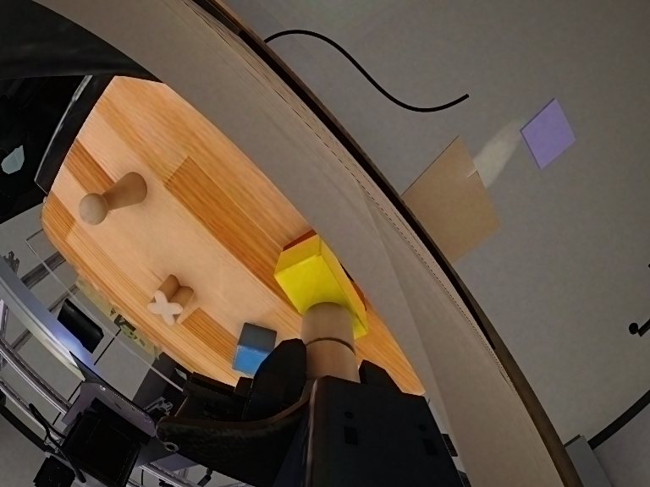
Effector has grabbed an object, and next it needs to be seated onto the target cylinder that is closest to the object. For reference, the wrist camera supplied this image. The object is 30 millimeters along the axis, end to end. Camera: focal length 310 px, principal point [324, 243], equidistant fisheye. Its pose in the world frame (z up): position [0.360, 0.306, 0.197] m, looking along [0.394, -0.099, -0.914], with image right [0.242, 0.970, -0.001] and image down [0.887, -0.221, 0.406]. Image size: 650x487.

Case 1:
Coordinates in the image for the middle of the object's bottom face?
[326, 366]
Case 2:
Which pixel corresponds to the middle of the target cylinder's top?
[327, 358]
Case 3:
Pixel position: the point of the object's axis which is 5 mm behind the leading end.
[326, 371]
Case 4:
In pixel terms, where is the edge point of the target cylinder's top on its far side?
[327, 377]
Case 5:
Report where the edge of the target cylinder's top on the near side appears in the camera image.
[327, 336]
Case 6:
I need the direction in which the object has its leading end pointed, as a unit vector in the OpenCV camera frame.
[0.01, -0.16, 0.99]
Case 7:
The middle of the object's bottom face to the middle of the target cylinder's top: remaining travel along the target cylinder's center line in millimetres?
5.2 mm
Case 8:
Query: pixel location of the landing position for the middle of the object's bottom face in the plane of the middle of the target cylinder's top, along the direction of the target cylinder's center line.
[326, 358]
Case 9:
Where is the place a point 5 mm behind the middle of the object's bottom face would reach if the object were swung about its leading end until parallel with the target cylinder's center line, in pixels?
[326, 373]
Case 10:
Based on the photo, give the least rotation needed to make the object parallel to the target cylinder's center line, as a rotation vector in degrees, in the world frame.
[3, 14, 0]
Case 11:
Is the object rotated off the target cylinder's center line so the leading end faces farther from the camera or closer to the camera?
Farther
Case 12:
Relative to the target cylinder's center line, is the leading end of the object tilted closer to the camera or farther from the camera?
Farther
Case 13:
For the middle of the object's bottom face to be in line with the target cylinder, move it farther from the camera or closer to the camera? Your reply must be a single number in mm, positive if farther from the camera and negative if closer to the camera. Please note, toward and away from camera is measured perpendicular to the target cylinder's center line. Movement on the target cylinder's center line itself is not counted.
-0.1
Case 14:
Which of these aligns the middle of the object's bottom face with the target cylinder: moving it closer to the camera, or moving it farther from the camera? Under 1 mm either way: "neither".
neither
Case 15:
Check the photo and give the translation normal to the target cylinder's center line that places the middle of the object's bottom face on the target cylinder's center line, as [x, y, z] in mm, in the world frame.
[-0.1, 0.2, 0.0]
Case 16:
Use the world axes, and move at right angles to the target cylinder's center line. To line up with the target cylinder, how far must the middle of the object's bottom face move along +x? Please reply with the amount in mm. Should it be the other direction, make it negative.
-0.1
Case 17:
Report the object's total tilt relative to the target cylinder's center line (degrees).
15°
